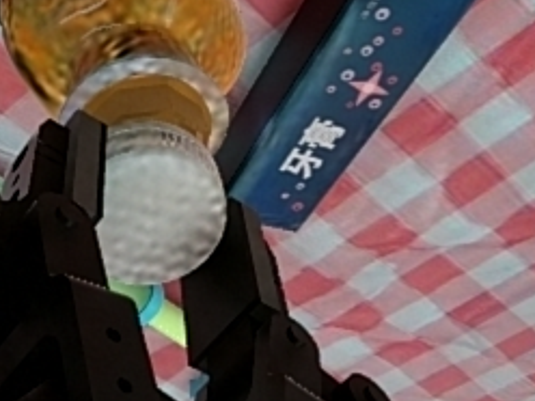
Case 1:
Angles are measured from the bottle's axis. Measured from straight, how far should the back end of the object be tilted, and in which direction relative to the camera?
15°, away from the camera
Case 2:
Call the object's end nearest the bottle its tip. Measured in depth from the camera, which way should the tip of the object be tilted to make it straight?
Toward the camera
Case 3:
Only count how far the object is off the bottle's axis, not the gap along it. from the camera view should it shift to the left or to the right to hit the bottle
to the right
